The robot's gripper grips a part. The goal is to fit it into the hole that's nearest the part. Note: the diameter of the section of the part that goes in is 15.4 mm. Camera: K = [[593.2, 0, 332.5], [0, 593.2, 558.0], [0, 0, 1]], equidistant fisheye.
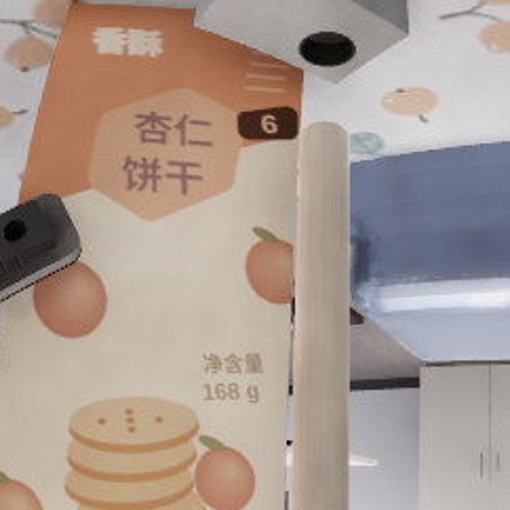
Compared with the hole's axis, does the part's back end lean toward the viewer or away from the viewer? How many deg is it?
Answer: 6.2 deg toward
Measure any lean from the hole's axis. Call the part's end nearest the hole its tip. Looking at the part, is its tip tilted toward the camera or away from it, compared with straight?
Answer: away
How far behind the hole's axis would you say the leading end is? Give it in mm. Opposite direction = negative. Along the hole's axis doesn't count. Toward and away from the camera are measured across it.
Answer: 4
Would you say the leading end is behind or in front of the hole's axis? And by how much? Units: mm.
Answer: 4 mm behind
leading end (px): (325, 130)
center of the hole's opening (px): (327, 49)
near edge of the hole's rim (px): (327, 33)
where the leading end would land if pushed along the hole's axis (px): (327, 56)
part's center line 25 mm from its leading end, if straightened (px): (322, 193)
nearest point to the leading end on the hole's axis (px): (324, 123)
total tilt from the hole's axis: 6.2 deg
